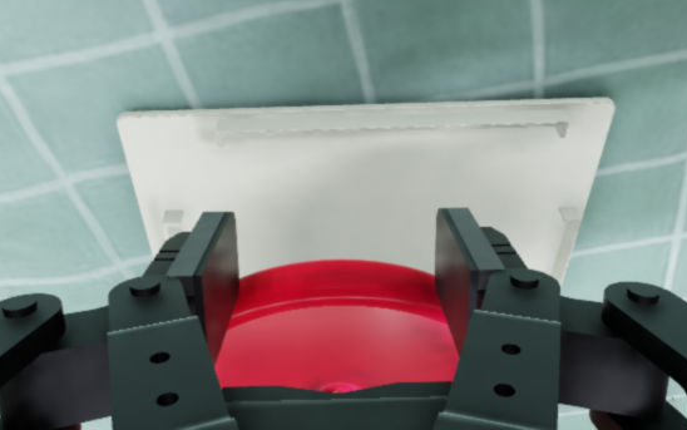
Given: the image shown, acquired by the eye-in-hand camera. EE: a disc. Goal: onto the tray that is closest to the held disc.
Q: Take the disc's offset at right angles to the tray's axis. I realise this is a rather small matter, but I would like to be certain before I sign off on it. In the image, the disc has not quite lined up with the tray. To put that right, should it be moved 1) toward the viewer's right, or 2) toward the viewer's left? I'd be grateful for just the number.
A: 1
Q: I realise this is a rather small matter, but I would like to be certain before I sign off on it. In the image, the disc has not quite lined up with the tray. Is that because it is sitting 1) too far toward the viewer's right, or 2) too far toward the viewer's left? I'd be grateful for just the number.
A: 2
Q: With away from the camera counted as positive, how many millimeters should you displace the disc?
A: -12.7 mm
